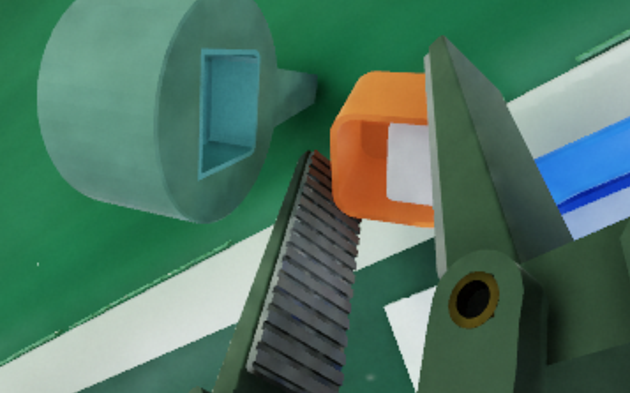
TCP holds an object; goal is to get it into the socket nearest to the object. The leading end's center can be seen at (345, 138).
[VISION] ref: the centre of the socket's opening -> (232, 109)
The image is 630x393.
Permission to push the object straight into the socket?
Not yet. Swing the object's tail end 3° toward the bottom of the picture, pivoting on its leading end. Turn it 18° clockwise, as seen from its tail end. Move the object 3.8 mm toward the top of the picture and 3.3 mm nearer to the camera. Then slide it straight in.
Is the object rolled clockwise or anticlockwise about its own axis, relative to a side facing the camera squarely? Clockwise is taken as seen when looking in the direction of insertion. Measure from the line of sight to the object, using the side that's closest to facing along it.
anticlockwise
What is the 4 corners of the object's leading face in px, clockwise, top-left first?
(356, 75), (357, 150), (333, 207), (328, 120)
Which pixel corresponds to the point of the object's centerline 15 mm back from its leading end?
(395, 142)
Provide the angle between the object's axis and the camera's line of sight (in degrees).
77°
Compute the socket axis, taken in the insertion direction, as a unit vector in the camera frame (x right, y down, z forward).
[-0.95, -0.15, 0.27]
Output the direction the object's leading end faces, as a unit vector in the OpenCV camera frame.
[-0.96, -0.10, 0.27]
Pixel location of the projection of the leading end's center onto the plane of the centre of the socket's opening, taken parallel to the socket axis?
(235, 121)
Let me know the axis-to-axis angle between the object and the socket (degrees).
3°
